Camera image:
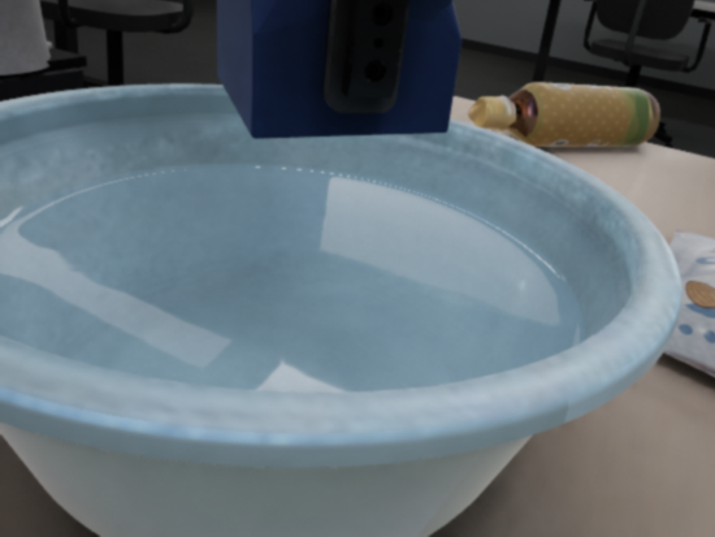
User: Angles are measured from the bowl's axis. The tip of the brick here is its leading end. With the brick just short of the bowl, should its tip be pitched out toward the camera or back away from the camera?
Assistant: Out toward the camera

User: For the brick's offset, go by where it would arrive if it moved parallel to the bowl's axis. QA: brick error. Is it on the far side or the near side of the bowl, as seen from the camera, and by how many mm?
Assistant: Far side, 15 mm

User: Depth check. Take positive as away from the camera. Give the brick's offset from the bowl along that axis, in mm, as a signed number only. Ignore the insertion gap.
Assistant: +15

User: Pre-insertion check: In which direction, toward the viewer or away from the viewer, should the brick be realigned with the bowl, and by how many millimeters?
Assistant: Toward the viewer, 15 mm

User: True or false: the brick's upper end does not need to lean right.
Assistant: false

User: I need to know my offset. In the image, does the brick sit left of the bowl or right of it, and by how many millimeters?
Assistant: Right of it, 7 mm

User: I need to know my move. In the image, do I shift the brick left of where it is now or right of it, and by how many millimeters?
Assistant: Left of it, 7 mm
